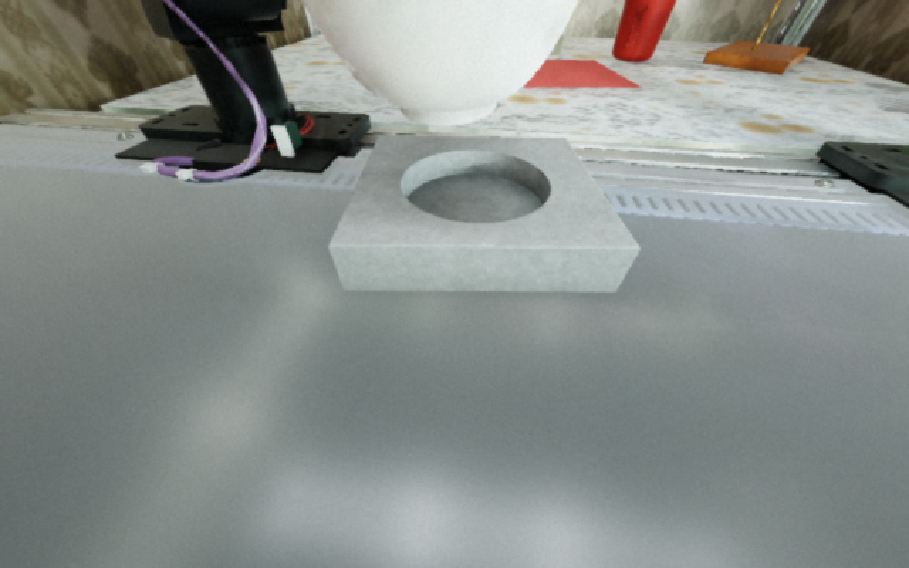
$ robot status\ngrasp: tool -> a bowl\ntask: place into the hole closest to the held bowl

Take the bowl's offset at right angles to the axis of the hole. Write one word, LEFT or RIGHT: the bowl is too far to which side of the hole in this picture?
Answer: LEFT
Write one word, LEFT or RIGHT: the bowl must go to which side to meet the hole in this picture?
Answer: RIGHT
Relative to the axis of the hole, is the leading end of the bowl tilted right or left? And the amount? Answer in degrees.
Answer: right, 3°
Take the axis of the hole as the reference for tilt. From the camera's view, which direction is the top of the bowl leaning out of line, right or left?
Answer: Left
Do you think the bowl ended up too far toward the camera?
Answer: No
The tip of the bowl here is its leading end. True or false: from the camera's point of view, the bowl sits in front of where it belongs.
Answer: False
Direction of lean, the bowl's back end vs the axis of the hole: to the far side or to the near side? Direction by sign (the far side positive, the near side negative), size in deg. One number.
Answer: -5
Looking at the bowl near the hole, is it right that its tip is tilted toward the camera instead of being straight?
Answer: No
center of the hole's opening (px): (475, 180)
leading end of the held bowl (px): (448, 105)
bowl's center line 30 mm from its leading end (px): (444, 32)
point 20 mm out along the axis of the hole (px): (477, 145)
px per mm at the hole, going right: 1.7
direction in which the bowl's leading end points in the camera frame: [0.04, 0.64, 0.77]
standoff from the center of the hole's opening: 35 mm
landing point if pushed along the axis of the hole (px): (448, 170)
